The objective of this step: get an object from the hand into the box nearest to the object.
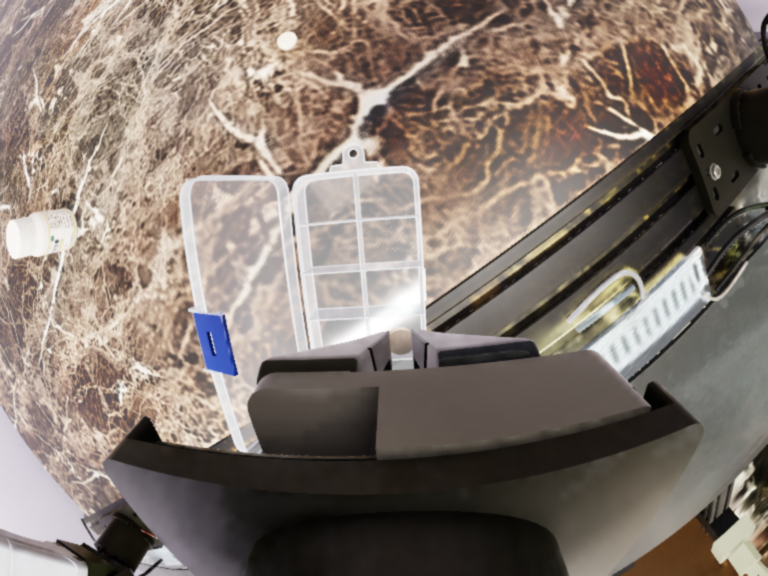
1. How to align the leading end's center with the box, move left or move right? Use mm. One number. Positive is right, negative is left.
-3.0

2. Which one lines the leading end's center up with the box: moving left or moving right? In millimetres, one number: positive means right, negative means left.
-3.0

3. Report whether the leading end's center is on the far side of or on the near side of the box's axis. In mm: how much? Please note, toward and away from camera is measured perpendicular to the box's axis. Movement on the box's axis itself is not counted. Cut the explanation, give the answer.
10.2 mm to the far side

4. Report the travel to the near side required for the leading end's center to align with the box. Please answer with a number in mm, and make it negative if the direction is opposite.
10.2
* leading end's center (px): [400, 338]
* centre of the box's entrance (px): [393, 292]
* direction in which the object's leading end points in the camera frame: [-0.01, -0.39, 0.92]
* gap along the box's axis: 34.0 mm
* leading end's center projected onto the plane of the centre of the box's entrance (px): [399, 312]
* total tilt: 9°
